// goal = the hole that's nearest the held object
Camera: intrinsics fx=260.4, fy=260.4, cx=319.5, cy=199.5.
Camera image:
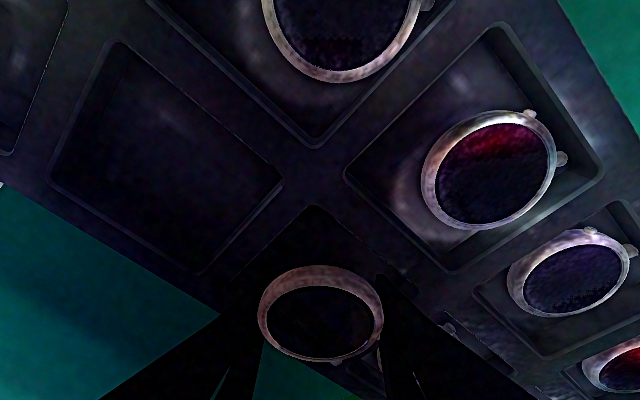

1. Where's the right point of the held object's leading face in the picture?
(379, 309)
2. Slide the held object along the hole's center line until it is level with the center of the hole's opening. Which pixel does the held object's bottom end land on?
(321, 283)
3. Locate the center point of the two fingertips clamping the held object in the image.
(321, 287)
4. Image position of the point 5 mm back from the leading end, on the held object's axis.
(320, 318)
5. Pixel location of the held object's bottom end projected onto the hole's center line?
(320, 318)
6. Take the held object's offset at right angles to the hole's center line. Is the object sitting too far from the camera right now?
No
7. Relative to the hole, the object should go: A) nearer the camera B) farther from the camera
B
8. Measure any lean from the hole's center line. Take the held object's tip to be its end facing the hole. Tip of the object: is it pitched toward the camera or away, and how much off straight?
Toward, 2°
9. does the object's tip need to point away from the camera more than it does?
yes
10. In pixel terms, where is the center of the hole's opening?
(321, 293)
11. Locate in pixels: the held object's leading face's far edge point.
(319, 344)
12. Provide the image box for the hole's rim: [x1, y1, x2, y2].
[219, 200, 425, 359]
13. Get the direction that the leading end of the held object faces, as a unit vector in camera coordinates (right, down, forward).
[0.03, -0.46, 0.89]
